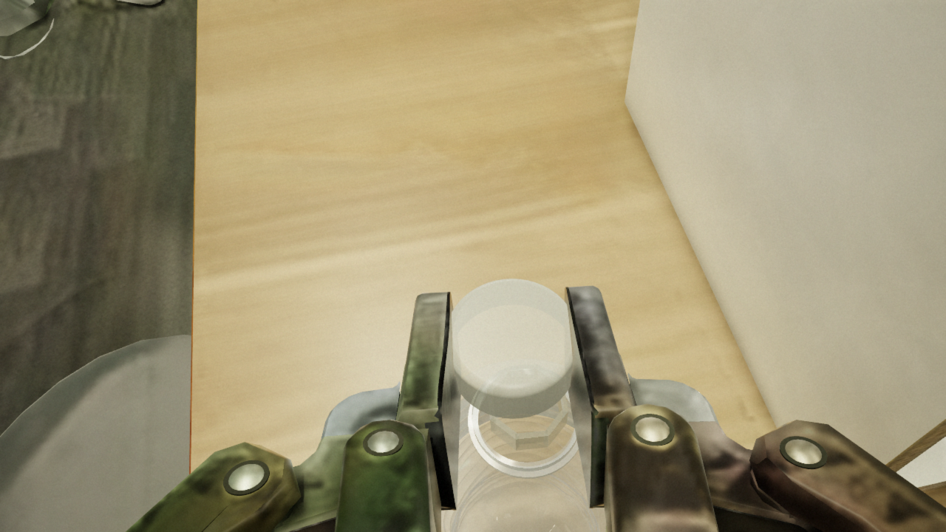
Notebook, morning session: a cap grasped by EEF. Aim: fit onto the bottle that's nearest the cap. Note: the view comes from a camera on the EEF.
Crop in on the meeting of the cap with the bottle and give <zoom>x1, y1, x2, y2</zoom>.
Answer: <zoom>380, 252, 660, 532</zoom>
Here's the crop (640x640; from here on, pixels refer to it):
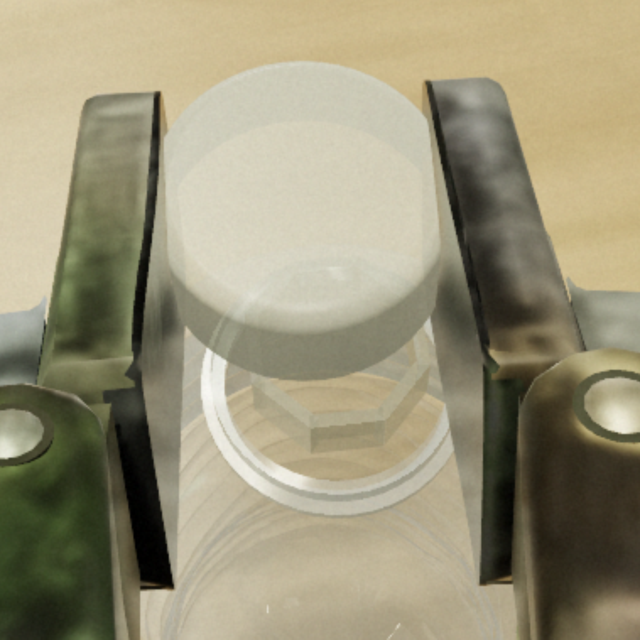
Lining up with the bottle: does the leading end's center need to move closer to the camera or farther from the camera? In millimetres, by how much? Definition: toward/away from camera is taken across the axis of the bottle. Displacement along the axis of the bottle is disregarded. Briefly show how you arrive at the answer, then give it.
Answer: Leading end at [303, 244], bottle at [336, 338]
Gap along the axis ≈ 32.6 mm
Pushed straight on, it lands at [307, 383]
Its miss has a component of 44.8 px closer to the camera
Scale that way ≈ 9.0 px/mm
Offset = 44.8 / 9.0 = 5.0 mm
So: farther, 5.0 mm
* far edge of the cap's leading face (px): [302, 120]
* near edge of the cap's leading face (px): [304, 381]
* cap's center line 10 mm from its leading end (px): [300, 189]
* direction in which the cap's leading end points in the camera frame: [0.07, 0.56, 0.82]
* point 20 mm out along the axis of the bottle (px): [336, 255]
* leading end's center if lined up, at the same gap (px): [337, 193]
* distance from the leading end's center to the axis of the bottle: 5.8 mm
